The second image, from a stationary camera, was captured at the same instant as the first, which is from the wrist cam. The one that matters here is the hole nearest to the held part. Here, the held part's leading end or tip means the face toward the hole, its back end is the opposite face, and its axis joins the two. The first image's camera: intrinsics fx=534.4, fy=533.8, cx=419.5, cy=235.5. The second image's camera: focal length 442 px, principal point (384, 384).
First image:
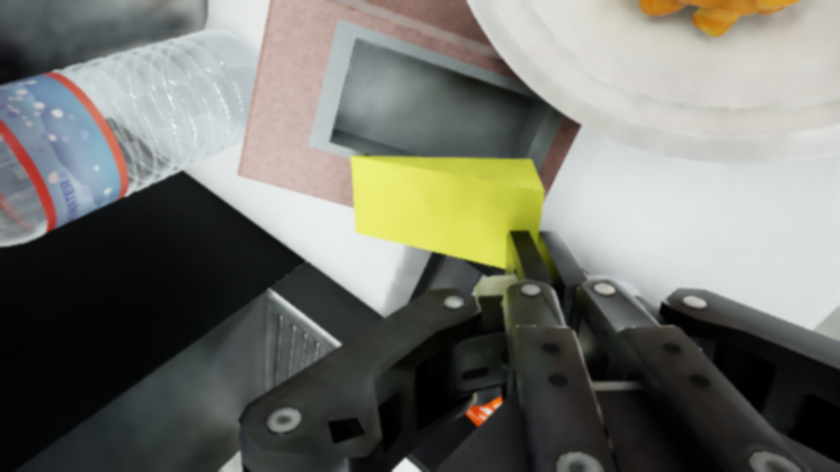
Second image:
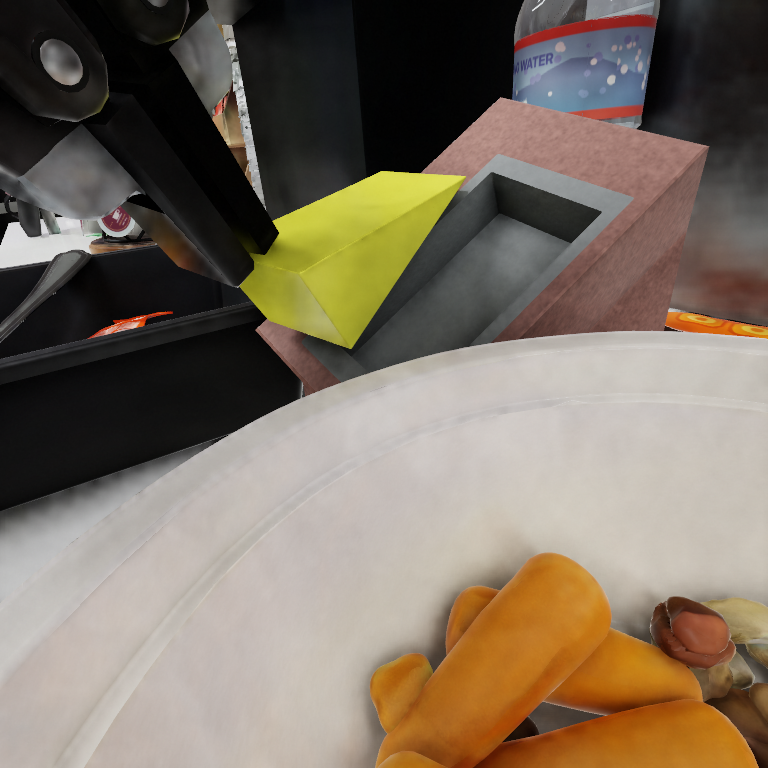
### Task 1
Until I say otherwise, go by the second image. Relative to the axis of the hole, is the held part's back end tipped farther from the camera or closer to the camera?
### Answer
farther
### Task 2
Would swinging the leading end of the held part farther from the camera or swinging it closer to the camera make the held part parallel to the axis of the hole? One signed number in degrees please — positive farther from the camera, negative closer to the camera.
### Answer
2.0
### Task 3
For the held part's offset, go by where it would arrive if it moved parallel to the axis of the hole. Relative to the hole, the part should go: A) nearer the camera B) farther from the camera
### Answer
A
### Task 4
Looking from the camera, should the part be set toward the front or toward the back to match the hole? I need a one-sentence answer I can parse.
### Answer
It should be set toward the front.
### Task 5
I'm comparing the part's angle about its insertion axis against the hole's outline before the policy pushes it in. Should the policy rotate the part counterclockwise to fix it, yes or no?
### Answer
No.
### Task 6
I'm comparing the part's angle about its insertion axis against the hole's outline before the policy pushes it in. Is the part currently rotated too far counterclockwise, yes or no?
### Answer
Yes.
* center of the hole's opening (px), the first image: (438, 123)
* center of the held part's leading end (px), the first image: (440, 197)
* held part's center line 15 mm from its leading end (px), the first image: (440, 216)
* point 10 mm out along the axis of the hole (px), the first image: (440, 132)
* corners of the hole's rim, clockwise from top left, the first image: (356, 37), (550, 103), (507, 197), (328, 142)
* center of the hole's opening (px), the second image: (453, 276)
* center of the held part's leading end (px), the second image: (368, 248)
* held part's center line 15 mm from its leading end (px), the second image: (347, 204)
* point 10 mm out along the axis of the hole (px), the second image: (444, 248)
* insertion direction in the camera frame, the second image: [0.36, 0.45, 0.82]
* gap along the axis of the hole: 5.9 mm
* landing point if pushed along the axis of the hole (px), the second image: (376, 263)
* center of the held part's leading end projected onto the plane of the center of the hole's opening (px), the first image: (438, 190)
